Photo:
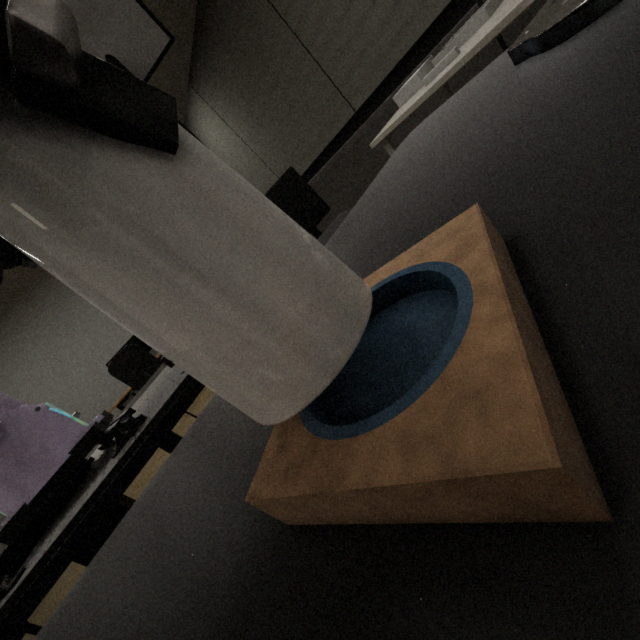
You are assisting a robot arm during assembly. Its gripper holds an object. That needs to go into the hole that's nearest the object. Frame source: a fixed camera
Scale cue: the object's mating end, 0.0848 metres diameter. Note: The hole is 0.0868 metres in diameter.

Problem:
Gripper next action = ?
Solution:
Move the object 22 mm up in the image and 16 mm towards the camera. Then push it straight in.
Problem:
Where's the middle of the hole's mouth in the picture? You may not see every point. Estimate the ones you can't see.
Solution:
(369,340)
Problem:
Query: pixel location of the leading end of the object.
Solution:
(308,347)
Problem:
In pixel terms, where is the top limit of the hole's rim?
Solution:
(430,270)
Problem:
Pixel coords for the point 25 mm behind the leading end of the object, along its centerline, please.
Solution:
(269,317)
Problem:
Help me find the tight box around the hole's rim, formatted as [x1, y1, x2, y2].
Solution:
[305, 270, 457, 425]
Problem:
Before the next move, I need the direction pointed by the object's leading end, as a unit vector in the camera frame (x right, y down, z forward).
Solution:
[0.72, 0.60, 0.33]
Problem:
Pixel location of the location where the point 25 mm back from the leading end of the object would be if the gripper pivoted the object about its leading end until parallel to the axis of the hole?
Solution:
(270,315)
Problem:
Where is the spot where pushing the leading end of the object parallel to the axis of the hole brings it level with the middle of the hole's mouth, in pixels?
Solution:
(329,364)
